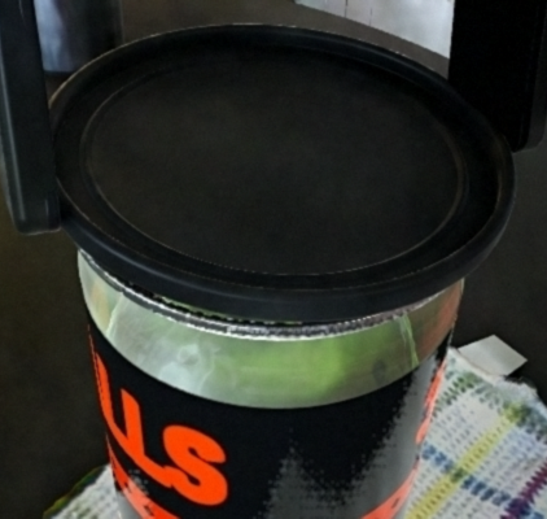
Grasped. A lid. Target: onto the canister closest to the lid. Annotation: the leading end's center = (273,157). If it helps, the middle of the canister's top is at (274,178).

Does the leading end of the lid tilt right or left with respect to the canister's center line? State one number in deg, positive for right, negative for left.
-3

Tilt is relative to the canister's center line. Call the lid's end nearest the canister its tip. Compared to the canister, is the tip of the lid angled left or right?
Left.

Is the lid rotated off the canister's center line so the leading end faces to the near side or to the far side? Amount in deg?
Far side, 1°

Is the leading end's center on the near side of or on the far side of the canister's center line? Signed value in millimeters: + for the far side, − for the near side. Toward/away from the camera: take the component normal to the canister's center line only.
-0.2
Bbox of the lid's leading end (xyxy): [39, 46, 509, 326]
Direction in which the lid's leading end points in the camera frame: [-0.06, 0.74, 0.67]
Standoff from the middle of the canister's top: 4.8 mm
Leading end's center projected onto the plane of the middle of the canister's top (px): (272,179)
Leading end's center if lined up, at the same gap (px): (275,156)
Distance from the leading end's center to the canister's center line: 0.3 mm
